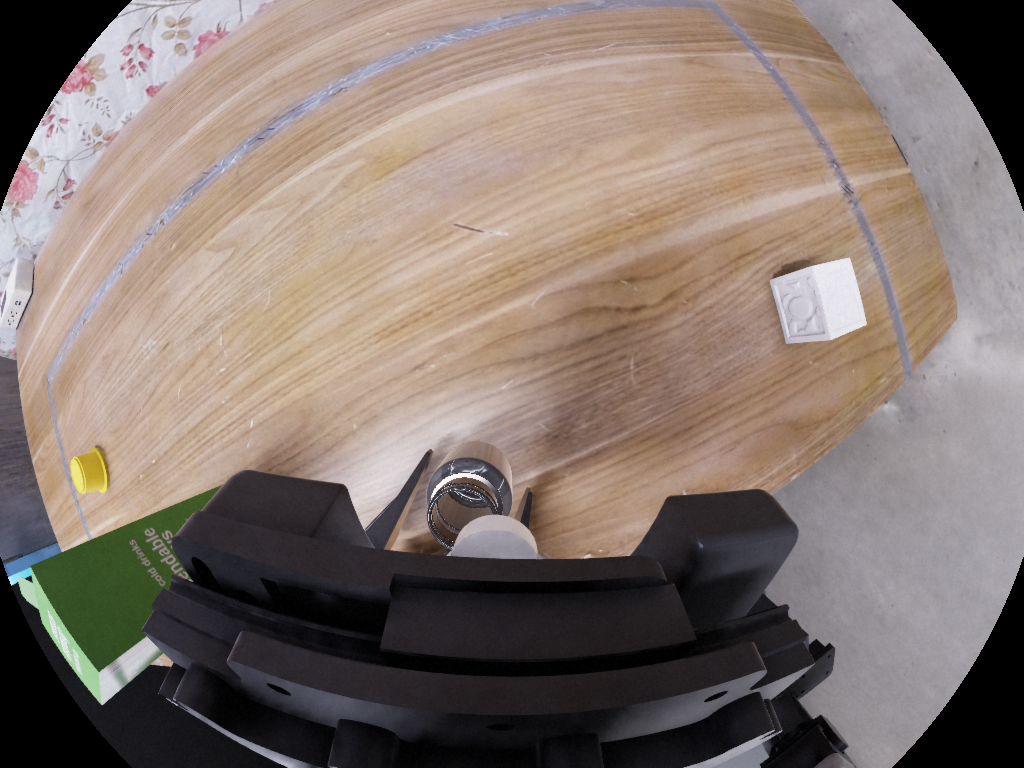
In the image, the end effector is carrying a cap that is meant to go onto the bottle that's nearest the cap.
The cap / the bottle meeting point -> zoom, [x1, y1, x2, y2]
[390, 400, 590, 600]
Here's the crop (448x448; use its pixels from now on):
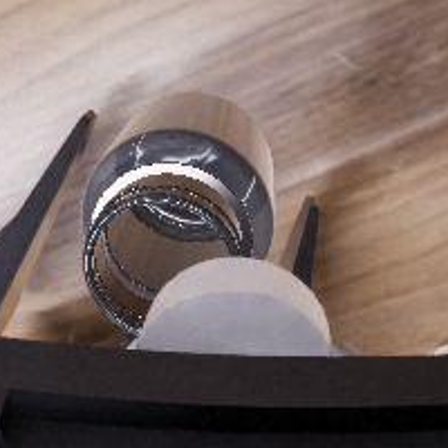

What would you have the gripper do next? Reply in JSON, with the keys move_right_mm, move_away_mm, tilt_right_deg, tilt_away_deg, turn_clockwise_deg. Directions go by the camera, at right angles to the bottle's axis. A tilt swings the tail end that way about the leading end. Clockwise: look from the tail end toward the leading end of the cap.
{"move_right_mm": -17.7, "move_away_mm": -9.7, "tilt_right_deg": 1, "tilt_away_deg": 4, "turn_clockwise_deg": 0}
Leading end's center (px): (236, 342)
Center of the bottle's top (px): (161, 270)
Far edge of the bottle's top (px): (149, 339)
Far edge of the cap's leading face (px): (220, 419)
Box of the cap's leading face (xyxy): [145, 256, 329, 420]
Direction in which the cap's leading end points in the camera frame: [0.00, 0.04, 1.00]
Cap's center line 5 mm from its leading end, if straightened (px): (235, 354)
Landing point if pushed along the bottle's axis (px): (237, 327)
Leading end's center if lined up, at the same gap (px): (156, 284)
